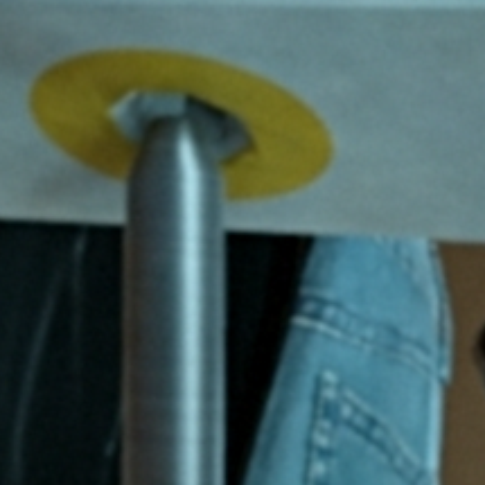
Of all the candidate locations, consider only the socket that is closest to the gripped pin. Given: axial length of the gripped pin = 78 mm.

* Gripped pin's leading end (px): [175, 118]
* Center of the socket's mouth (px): [180, 130]
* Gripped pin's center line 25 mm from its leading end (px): [173, 427]
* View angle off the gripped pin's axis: 79°
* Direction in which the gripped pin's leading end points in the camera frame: [0.00, -1.00, 0.05]
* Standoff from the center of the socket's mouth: 1.3 mm
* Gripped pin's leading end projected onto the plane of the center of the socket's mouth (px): [178, 103]
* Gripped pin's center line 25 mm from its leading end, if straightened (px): [119, 410]

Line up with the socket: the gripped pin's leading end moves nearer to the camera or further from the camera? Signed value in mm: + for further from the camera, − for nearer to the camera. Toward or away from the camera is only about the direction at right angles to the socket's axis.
4.6

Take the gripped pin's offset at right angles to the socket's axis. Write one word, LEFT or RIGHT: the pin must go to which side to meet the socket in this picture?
RIGHT

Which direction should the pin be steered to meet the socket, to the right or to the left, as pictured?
It should be steered to the right.

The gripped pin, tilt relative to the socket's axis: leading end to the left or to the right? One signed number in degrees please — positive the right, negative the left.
-10

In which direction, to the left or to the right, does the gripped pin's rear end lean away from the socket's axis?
Right

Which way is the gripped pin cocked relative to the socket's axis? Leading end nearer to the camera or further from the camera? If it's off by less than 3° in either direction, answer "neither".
Nearer

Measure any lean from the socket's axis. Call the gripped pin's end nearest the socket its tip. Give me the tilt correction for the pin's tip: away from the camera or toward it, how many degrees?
Away from the camera, 15°
